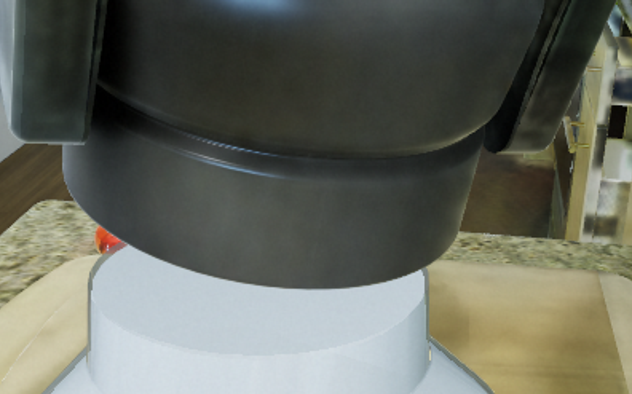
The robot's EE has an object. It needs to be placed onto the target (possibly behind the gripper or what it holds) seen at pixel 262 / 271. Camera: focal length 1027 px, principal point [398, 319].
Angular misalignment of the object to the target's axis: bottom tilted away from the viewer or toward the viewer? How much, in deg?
away, 6°
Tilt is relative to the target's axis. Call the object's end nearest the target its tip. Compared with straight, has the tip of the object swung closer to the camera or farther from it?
farther
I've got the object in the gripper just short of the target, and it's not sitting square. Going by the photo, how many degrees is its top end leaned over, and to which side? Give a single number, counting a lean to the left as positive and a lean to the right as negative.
-8°
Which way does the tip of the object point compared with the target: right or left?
Left
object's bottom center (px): [267, 186]
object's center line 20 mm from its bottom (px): [290, 24]
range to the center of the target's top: 13.0 cm
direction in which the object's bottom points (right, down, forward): [-0.19, 0.83, 0.53]
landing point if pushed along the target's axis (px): [268, 270]
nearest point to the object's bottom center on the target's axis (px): [261, 187]
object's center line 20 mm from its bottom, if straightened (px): [264, 17]
